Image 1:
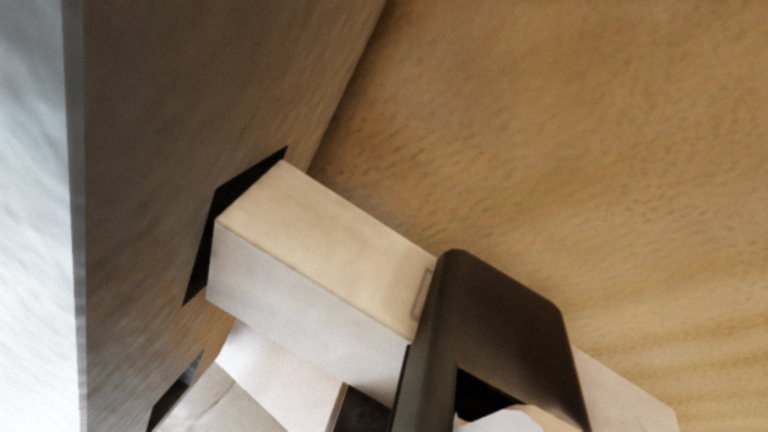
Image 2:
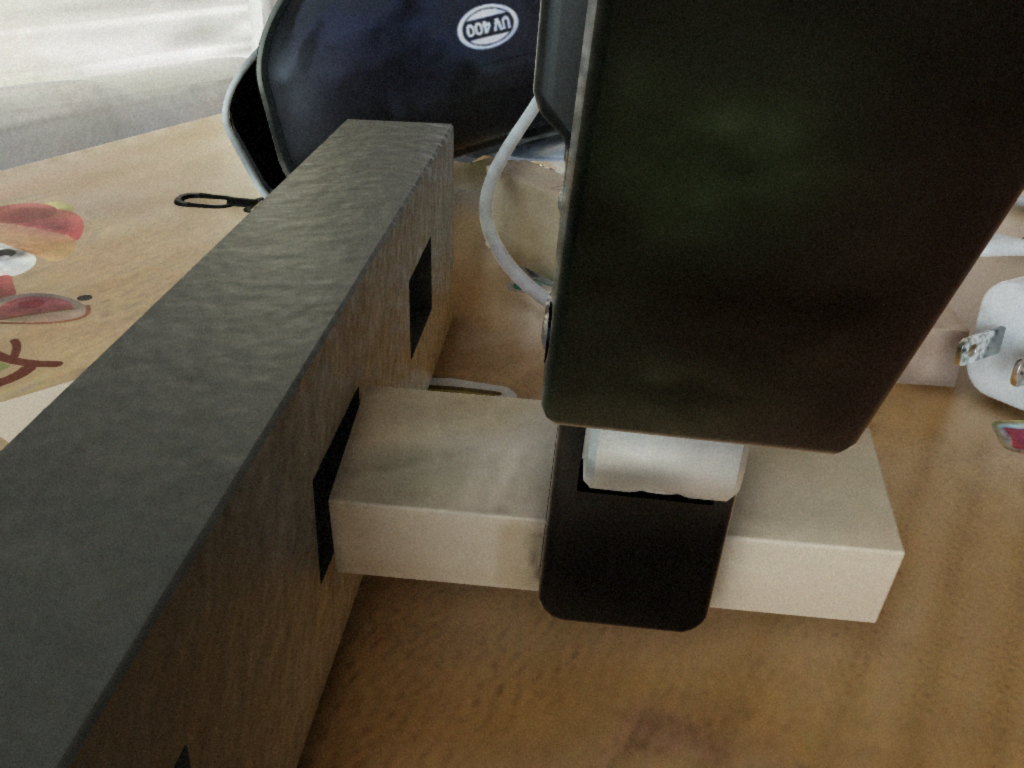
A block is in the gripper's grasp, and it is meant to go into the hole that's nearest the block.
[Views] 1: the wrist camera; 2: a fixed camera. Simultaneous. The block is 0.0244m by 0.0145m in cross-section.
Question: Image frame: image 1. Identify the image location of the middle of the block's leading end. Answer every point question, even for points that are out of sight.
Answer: (240, 232)
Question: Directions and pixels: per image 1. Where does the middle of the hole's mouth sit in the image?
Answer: (234, 226)
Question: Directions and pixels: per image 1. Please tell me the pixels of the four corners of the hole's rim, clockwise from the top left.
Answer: (215, 188), (289, 144), (245, 249), (181, 308)
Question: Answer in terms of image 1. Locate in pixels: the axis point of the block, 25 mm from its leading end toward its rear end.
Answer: (373, 315)
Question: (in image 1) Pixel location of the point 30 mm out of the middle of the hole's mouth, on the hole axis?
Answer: (389, 327)
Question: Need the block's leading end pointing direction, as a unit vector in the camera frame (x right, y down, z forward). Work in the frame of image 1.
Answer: [-0.84, -0.54, -0.07]
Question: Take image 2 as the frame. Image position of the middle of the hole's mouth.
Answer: (340, 479)
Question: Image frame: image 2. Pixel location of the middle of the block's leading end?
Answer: (351, 475)
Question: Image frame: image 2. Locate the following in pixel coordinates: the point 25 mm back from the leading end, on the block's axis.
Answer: (523, 490)
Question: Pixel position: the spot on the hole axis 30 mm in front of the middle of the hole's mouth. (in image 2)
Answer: (547, 494)
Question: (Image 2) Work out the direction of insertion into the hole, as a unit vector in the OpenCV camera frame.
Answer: [-1.00, -0.06, 0.06]
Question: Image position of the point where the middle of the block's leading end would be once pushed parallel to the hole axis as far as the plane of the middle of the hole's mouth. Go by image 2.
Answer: (341, 474)
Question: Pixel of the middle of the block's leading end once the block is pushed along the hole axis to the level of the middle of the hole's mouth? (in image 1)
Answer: (232, 227)
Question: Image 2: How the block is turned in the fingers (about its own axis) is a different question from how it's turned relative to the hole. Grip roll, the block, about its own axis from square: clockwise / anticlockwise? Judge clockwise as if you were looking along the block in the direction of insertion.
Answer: anticlockwise
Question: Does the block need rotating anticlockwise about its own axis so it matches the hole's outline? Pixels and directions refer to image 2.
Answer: no
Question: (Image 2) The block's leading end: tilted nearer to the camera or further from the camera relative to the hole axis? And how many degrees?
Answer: 1 deg nearer
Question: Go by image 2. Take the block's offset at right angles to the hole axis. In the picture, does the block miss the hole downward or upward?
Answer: It misses upward in the picture.
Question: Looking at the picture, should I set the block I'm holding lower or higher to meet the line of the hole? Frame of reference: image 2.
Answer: lower
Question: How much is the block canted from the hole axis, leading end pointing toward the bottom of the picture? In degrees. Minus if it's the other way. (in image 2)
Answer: -1
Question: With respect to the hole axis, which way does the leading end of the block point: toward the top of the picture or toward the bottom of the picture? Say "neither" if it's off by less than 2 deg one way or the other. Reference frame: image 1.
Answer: neither
